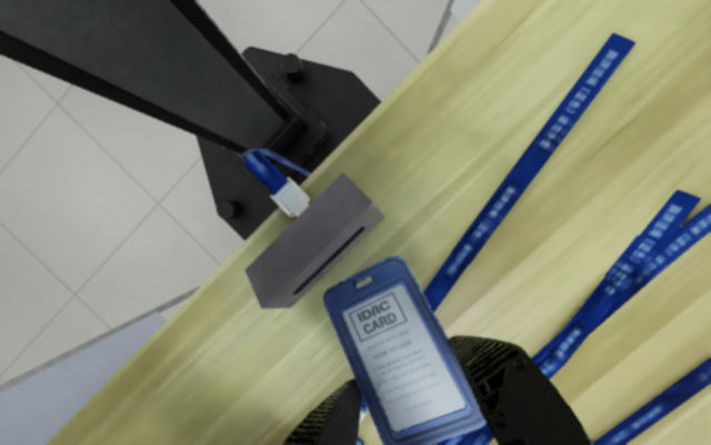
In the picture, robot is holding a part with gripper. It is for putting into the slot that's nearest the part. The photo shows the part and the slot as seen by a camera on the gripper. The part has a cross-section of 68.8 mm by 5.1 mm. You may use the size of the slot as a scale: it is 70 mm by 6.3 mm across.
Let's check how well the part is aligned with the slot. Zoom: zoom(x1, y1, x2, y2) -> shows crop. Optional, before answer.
zoom(190, 40, 590, 440)
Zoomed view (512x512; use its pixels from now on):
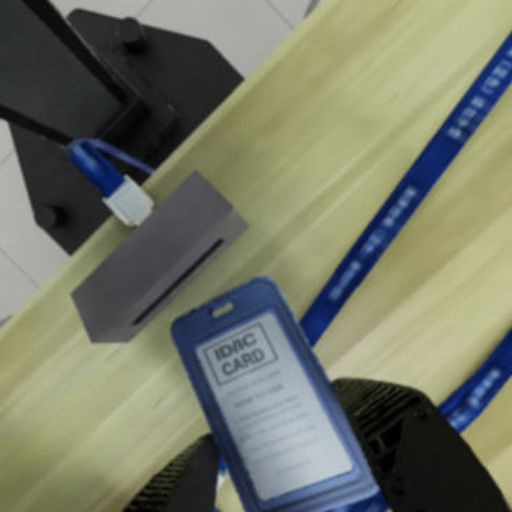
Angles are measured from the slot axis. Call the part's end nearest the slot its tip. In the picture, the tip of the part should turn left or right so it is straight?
left
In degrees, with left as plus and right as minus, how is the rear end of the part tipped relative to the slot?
+11°
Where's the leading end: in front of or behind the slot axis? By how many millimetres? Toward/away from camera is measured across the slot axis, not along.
14.3 mm behind
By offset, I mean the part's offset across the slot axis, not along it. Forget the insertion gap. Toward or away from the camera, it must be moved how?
Toward the camera
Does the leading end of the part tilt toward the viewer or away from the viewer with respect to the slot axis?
Toward
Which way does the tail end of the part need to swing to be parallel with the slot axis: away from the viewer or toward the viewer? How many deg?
17 degrees toward
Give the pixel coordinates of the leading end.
[216, 297]
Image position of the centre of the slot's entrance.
[177, 282]
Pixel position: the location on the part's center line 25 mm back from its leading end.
[236, 339]
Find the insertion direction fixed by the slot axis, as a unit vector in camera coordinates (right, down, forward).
[-0.57, -0.65, 0.50]
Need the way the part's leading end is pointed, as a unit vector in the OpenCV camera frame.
[-0.44, -0.86, 0.26]
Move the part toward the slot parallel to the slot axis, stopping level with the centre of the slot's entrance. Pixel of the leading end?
[201, 278]
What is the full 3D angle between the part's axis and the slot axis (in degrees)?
20
